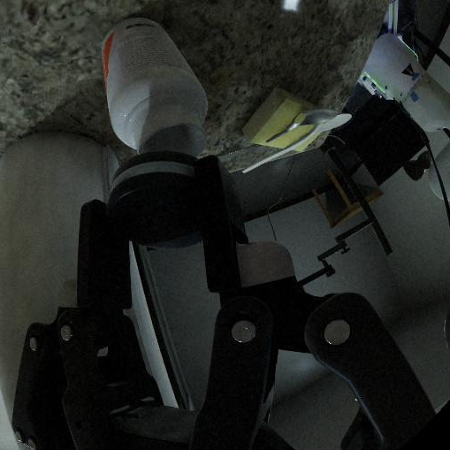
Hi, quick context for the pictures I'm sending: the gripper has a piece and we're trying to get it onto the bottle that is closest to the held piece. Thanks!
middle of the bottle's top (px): [173, 149]
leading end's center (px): [165, 191]
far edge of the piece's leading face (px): [174, 221]
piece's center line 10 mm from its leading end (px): [164, 213]
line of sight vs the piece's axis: 49 degrees
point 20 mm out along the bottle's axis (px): [187, 186]
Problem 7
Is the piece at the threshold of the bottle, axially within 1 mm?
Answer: no
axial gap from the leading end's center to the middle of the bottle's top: 22.6 mm
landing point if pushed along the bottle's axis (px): [152, 147]
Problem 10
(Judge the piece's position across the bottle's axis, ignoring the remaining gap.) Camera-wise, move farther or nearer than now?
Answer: Farther
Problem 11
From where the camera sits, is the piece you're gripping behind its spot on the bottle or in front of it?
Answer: In front
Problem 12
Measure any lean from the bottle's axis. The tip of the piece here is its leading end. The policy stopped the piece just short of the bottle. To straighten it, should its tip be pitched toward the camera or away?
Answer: Its tip should be pitched toward the camera.
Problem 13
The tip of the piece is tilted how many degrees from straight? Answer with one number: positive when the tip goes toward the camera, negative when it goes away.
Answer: -15°
